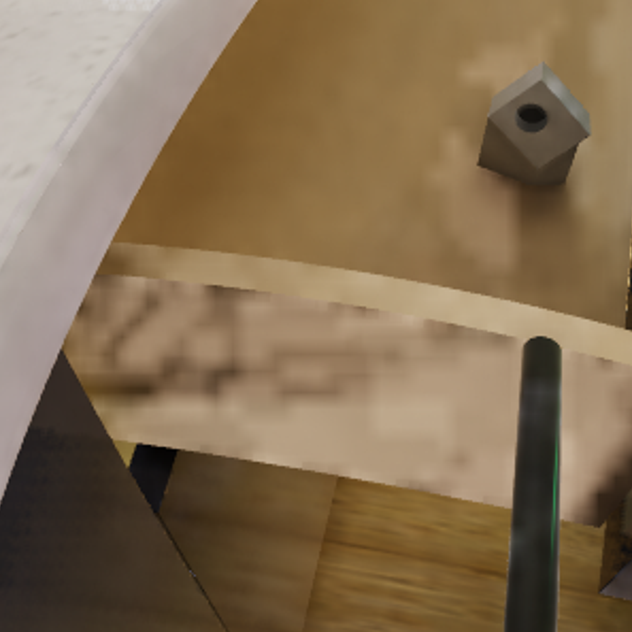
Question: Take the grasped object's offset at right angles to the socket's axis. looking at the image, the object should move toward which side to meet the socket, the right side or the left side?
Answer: the left side
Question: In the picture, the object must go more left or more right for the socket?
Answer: More left
